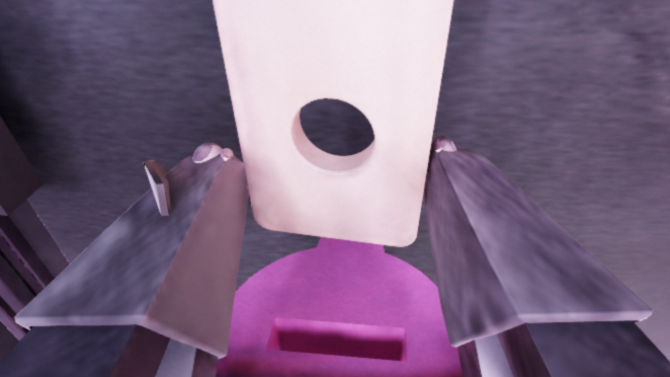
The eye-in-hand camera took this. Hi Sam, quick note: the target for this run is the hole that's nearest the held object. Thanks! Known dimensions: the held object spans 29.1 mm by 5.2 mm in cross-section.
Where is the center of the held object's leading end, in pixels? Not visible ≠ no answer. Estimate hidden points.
(336, 229)
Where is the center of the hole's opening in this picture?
(337, 338)
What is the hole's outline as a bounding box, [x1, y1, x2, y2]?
[265, 317, 406, 361]
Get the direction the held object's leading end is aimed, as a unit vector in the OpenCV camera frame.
[-0.02, 0.77, 0.64]
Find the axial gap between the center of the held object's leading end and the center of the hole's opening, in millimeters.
34.6
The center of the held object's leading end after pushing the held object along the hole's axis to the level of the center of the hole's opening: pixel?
(339, 334)
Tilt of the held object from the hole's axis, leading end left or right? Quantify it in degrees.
0 degrees
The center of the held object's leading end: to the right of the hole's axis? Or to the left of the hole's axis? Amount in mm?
0.4 mm right
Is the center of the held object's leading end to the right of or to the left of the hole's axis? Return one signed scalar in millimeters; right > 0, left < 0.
0.4
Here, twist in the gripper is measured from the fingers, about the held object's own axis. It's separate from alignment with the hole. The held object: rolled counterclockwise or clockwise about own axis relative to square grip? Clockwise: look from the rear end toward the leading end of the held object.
Clockwise
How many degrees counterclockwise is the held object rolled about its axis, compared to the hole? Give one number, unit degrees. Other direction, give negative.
-4
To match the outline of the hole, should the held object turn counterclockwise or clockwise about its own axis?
Counterclockwise
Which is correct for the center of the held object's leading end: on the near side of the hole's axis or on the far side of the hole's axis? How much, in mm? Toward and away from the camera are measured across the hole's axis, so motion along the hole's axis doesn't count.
1.0 mm to the far side
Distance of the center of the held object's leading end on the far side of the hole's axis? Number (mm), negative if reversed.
1.0
